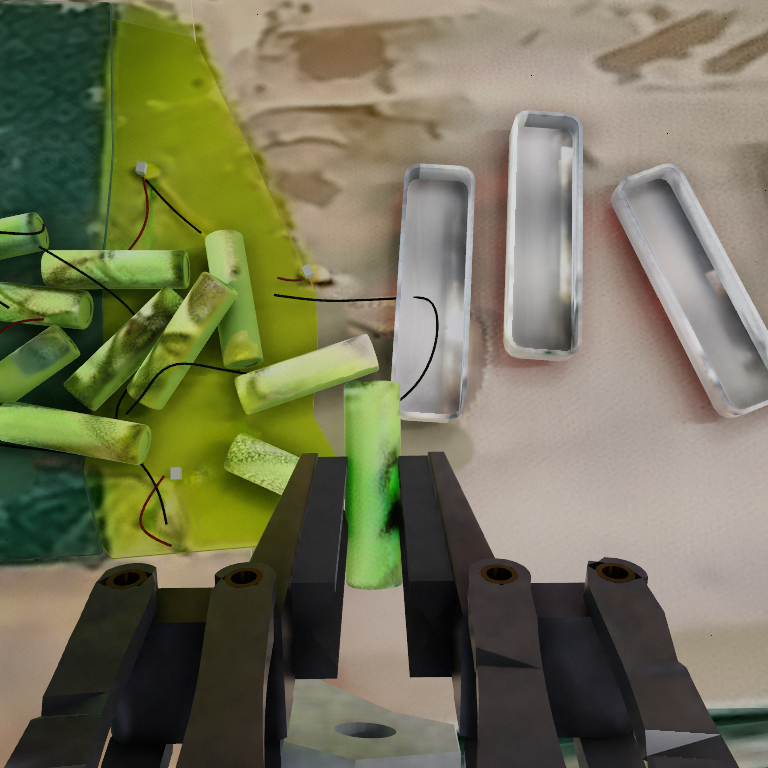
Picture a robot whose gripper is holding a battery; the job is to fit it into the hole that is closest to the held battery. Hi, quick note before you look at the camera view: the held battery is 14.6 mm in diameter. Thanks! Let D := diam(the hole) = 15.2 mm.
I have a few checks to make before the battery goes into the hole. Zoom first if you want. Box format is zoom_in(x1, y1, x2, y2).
zoom_in(110, 310, 560, 760)
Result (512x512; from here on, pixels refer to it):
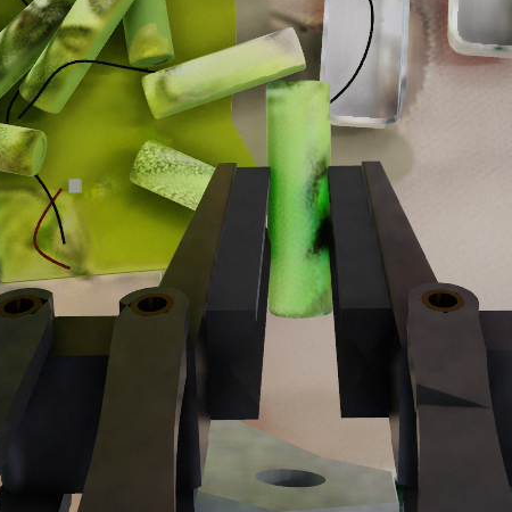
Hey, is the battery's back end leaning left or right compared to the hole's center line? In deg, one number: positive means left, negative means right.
+4
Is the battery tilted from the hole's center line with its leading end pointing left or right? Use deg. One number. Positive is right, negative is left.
+4
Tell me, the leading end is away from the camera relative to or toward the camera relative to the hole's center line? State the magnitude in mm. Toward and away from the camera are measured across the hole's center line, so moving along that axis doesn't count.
away, 0.2 mm
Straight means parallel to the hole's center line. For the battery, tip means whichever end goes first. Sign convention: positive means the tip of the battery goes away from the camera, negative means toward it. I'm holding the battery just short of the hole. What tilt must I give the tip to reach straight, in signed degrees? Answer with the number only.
-8
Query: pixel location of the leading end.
[301, 312]
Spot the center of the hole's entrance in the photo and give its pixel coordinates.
[290, 477]
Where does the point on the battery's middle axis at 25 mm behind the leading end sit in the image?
[299, 200]
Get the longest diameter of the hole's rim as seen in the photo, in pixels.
70 px
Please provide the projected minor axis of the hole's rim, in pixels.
18 px
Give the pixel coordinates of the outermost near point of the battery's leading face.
[301, 319]
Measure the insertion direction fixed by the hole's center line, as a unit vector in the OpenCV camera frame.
[-0.06, 0.97, -0.23]
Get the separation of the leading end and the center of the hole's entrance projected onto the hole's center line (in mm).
34.4 mm
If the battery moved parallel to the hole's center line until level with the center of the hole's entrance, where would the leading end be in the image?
[291, 477]
